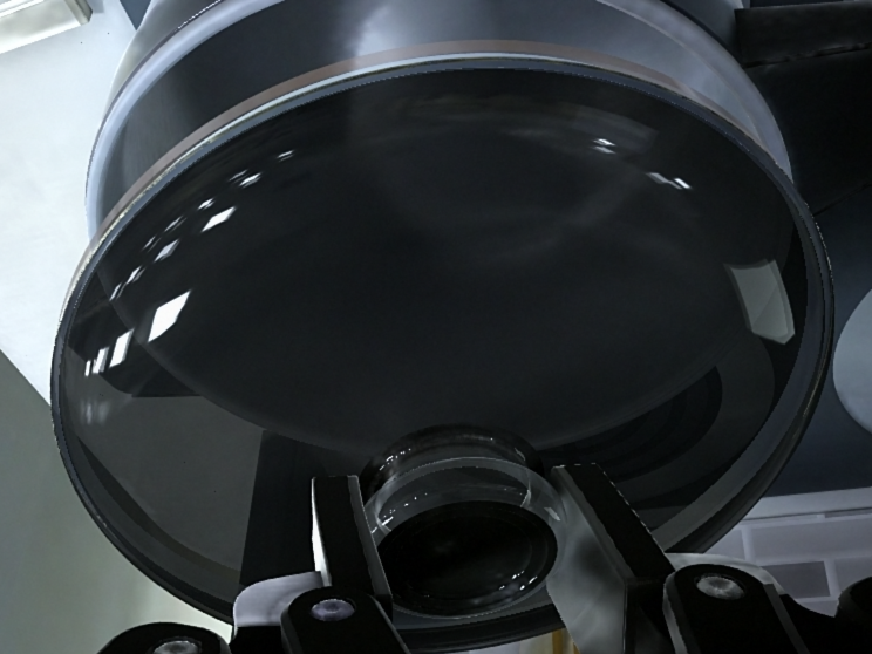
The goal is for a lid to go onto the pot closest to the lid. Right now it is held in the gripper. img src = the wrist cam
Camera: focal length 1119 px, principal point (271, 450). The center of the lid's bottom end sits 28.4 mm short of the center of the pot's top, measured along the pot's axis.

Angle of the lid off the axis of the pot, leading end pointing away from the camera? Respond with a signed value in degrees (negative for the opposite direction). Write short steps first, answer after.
If it were straight, the lid would be seen about 53° from end-on
It's seen about 44° from end-on
Its back end leans 53 - 44 = 9° toward the camera, so its leading end points away from the camera
Answer: 9

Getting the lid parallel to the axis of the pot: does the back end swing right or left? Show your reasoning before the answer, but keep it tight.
Leading end at (430, 394)
30 mm back along its center line: (458, 533)
If it were straight, that would be at (424, 552)
The difference has a component of 32.6 px right
At about 6.73 px/mm, that's 32.6 / 6.73 = 4.8 mm
Its back end leans asin(4.8 / 30) = 9° that way, so its leading end points left
Answer: left
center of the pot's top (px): (423, 273)
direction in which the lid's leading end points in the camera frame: [-0.04, -0.72, 0.69]
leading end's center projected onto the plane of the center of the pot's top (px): (435, 270)
